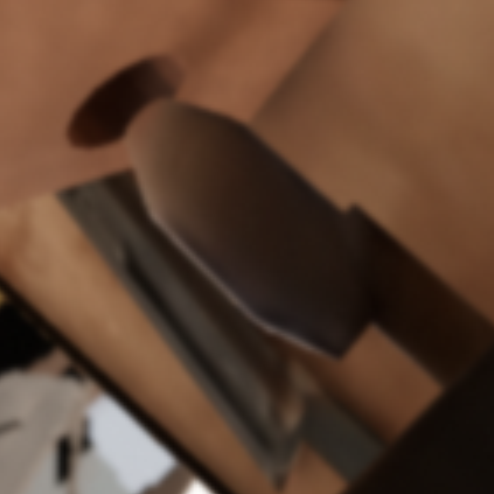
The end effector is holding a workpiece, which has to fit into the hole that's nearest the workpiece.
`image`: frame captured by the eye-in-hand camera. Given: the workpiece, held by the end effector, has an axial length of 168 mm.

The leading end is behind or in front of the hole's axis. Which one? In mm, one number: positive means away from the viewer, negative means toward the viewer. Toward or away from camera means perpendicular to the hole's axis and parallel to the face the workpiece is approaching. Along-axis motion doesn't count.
2
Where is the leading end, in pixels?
[148, 120]
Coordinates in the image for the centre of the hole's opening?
[130, 102]
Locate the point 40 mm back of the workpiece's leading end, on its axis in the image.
[360, 316]
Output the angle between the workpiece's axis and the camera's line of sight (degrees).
66°
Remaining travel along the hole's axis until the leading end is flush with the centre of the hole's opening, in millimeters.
3 mm
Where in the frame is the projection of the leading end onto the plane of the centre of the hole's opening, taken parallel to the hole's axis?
[135, 104]
